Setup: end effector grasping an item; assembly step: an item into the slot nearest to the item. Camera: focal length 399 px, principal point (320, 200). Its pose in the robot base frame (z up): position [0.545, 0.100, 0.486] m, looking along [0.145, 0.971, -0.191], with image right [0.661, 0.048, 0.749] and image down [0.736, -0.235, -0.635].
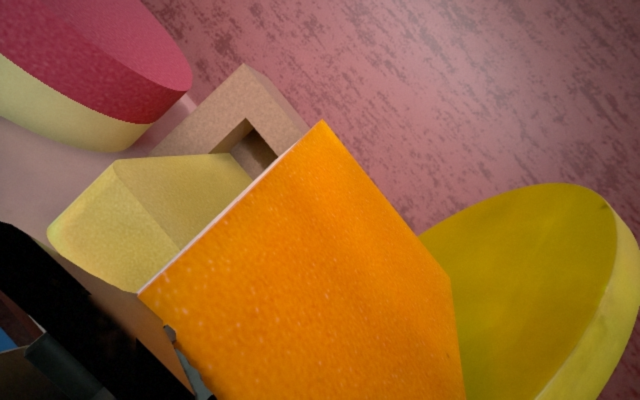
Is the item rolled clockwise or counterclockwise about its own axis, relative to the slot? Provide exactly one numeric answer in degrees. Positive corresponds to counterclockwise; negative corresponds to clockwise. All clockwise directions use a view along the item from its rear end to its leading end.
-2
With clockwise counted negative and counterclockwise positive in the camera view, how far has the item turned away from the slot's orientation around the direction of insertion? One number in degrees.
-2°
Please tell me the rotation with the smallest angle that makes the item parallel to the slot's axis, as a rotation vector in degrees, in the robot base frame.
[-14, 2, -7]
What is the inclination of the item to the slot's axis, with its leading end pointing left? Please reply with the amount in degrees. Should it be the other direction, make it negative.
-6
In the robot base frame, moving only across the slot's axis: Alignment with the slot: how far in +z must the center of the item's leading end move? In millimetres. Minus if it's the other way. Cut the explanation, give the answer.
-24.1
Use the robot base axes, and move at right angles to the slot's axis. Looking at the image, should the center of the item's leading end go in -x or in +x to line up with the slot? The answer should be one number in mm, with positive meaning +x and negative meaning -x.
-22.2
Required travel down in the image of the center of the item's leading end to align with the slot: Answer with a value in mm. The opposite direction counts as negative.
-1.0
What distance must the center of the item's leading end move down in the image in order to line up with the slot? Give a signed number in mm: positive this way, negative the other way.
-1.0
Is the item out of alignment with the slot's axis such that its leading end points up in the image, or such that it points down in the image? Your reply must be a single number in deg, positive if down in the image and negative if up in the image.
-14
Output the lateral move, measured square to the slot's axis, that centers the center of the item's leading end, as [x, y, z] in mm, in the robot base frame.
[-22.2, 2.6, -24.1]
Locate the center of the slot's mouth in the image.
(282, 204)
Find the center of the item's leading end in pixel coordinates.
(364, 217)
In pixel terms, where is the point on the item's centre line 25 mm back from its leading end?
(353, 255)
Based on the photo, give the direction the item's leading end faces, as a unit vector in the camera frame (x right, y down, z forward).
[0.22, -0.39, 0.90]
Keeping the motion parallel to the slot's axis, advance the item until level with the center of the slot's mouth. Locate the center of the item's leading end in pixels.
(365, 208)
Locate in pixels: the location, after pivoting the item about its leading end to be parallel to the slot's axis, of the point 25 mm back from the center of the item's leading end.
(363, 234)
